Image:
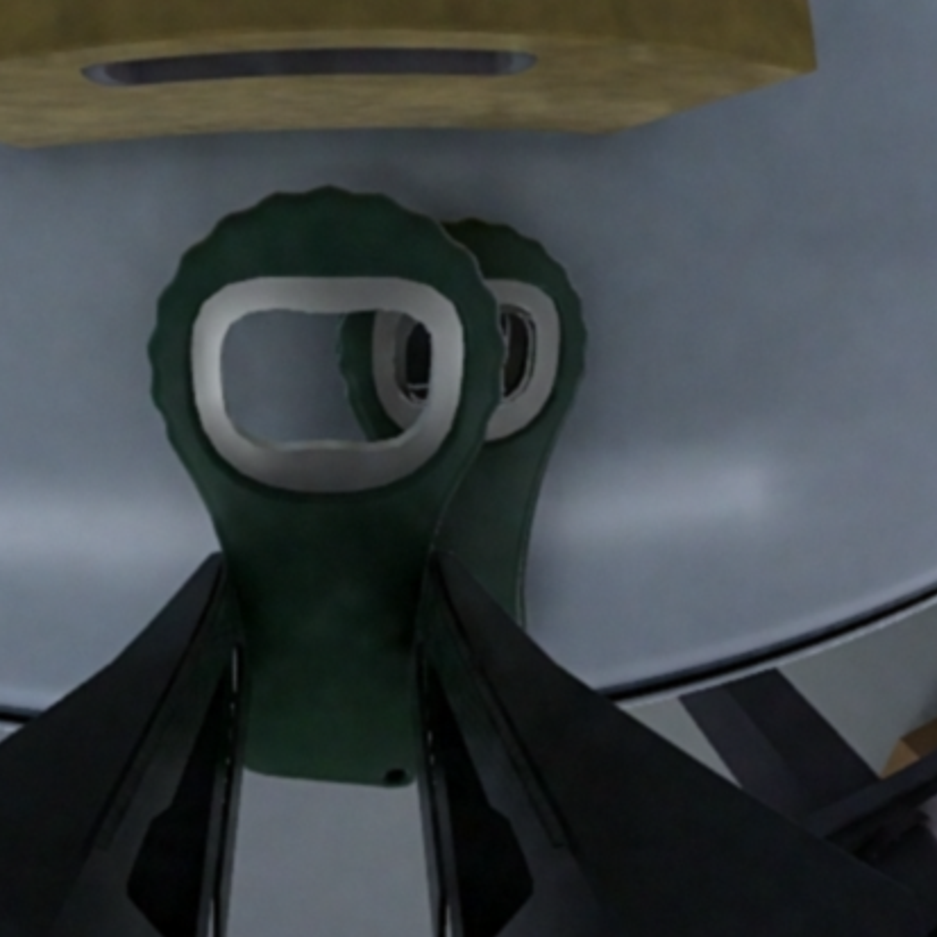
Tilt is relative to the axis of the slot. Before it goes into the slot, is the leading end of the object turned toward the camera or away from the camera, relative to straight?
toward

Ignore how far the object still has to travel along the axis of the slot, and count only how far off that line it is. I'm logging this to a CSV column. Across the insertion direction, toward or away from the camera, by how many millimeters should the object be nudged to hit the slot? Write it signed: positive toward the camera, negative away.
-3

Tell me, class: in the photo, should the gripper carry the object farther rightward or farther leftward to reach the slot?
It should carry it farther leftward.

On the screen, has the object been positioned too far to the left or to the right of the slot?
It has been positioned too far to the right.

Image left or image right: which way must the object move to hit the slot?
Image left
